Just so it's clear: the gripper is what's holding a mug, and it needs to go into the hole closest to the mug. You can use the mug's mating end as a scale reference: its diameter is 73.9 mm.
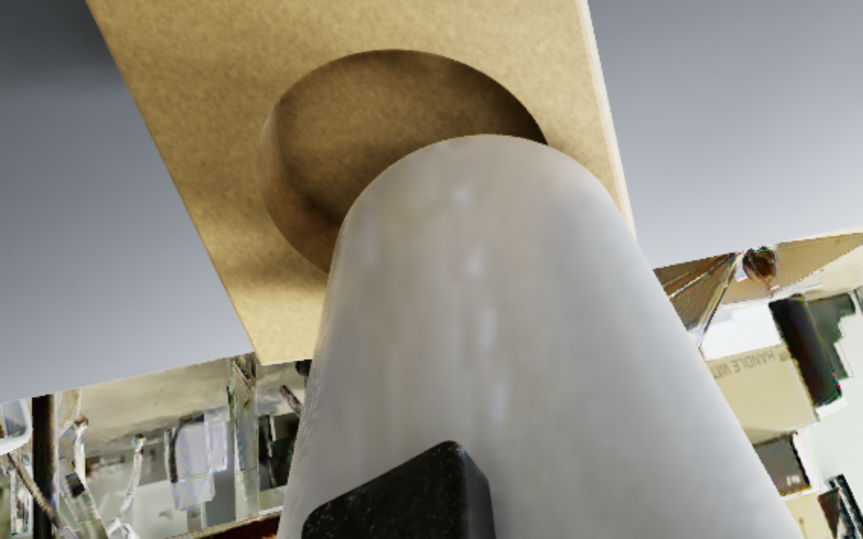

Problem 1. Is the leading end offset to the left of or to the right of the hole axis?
right
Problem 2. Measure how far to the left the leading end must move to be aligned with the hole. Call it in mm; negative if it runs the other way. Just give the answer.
+22
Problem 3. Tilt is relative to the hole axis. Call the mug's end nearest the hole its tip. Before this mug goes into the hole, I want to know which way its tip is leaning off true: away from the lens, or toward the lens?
Away from the lens
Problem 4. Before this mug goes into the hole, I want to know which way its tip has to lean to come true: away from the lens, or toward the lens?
Toward the lens
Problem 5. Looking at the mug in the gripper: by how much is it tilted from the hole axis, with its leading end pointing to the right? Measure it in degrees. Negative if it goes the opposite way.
-8
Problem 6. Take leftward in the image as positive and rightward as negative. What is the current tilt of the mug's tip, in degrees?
8°
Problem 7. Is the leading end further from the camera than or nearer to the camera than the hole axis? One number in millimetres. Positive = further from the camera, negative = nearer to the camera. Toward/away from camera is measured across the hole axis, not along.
+13
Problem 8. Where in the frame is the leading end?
[480, 261]
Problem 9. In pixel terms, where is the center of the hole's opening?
[405, 183]
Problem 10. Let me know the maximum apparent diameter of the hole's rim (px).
301
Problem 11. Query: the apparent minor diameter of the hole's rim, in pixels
245
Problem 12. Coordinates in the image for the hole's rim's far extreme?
[389, 295]
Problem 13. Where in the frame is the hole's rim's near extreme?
[422, 51]
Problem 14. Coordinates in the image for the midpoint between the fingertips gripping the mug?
[419, 519]
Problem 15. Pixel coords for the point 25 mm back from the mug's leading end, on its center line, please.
[491, 326]
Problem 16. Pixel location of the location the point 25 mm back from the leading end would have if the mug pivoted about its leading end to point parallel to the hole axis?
[473, 335]
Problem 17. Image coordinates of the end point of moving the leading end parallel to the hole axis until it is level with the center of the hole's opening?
[483, 237]
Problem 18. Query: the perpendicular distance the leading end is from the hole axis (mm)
25
